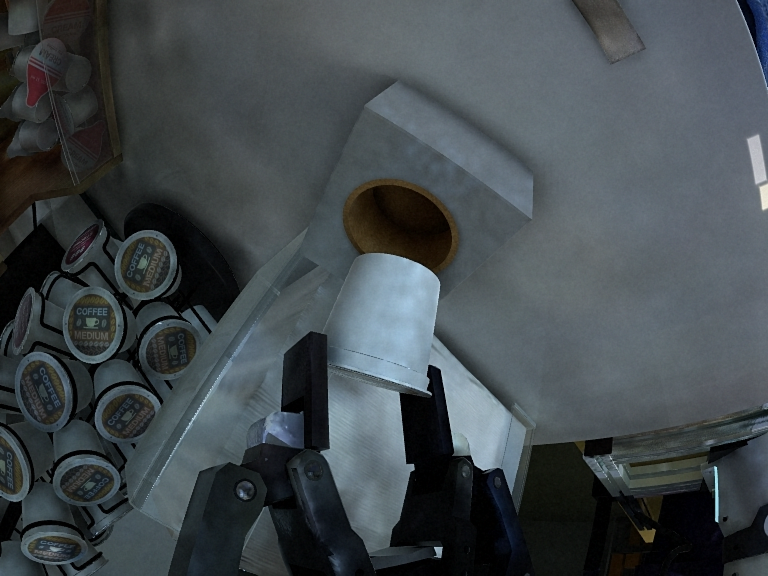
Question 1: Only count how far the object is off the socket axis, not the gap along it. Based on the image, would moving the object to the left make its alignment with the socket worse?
No
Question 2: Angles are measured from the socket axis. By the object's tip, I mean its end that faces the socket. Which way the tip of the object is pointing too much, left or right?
It points too much to the left.
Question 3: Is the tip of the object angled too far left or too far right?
Too far left
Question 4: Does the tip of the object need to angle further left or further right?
Further right
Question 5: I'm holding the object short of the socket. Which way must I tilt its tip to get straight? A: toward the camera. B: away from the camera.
B
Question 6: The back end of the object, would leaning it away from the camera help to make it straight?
No
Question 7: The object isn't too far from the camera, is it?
Yes, it is.
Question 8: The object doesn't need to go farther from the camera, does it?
No, it doesn't.
